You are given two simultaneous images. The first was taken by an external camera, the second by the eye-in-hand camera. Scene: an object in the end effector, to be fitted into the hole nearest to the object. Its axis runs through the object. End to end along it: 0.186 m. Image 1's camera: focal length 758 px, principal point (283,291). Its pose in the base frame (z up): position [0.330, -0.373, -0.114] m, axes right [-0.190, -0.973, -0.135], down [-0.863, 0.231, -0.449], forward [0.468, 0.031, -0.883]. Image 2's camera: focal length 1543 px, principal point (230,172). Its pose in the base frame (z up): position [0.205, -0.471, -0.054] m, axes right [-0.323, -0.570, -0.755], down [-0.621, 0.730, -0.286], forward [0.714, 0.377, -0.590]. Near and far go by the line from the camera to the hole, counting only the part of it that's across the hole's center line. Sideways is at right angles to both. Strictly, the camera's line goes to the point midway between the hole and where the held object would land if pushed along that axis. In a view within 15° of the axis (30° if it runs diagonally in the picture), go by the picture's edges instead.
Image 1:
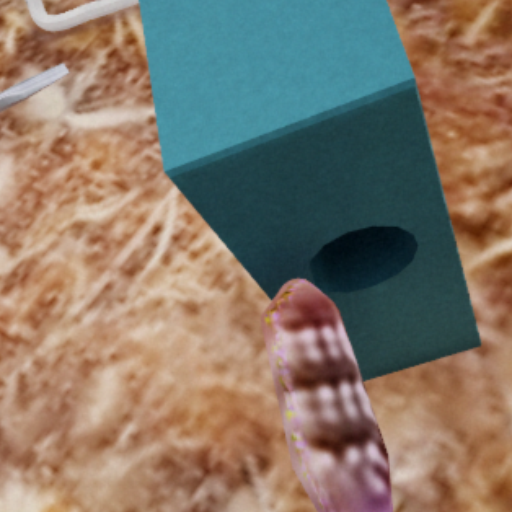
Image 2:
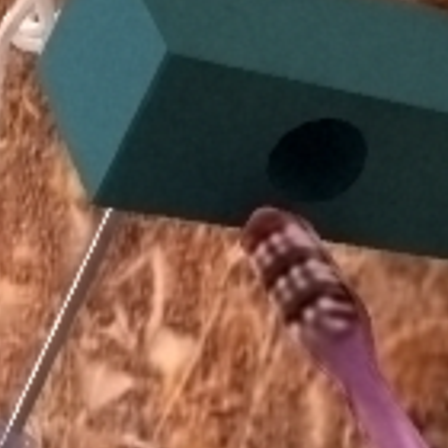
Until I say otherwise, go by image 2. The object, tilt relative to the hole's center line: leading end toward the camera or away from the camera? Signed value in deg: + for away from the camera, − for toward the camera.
0
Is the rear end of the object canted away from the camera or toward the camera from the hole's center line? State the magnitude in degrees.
0°
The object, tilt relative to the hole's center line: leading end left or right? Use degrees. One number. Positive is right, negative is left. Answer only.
-1
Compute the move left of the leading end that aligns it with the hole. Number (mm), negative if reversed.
-12
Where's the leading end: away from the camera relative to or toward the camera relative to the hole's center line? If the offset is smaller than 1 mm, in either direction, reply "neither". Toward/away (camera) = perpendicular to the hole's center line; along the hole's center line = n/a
away
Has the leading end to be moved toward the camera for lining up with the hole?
yes
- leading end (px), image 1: (294,290)
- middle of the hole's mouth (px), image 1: (360,261)
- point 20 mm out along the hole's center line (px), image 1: (393,378)
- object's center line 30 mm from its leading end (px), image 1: (341,488)
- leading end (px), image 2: (268,220)
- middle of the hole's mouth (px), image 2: (317,162)
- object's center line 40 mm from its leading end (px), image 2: (362,390)
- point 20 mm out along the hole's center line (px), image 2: (362,239)
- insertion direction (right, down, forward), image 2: [-0.32, -0.62, 0.71]
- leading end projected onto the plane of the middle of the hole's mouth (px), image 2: (258,202)
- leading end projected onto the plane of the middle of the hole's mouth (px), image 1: (287,263)
